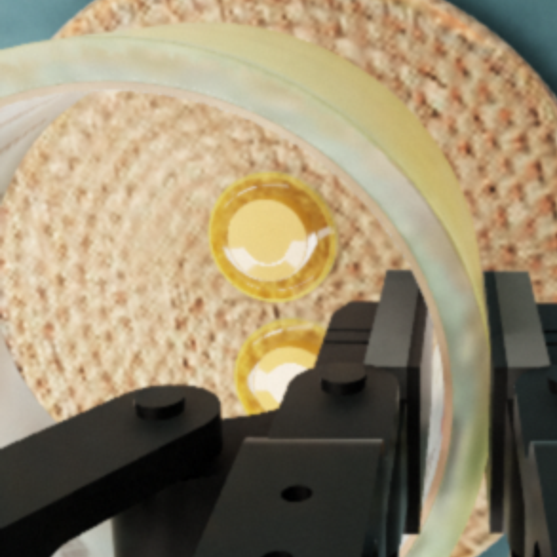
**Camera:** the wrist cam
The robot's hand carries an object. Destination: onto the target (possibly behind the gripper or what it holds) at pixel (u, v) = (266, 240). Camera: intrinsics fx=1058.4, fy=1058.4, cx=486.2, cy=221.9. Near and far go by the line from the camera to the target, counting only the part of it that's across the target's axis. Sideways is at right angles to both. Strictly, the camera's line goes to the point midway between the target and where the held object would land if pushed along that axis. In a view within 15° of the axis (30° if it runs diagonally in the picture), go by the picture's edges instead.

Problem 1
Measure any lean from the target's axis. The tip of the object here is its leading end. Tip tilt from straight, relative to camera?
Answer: 9° away from the camera.

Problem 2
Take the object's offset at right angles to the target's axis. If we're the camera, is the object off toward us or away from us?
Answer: toward us

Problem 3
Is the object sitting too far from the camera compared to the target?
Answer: No

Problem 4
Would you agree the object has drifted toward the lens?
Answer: Yes

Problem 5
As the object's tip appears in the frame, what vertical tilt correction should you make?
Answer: Tip tilted down

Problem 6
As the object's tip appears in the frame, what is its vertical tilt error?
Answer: Tip tilted up

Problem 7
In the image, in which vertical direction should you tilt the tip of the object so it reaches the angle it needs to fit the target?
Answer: Down
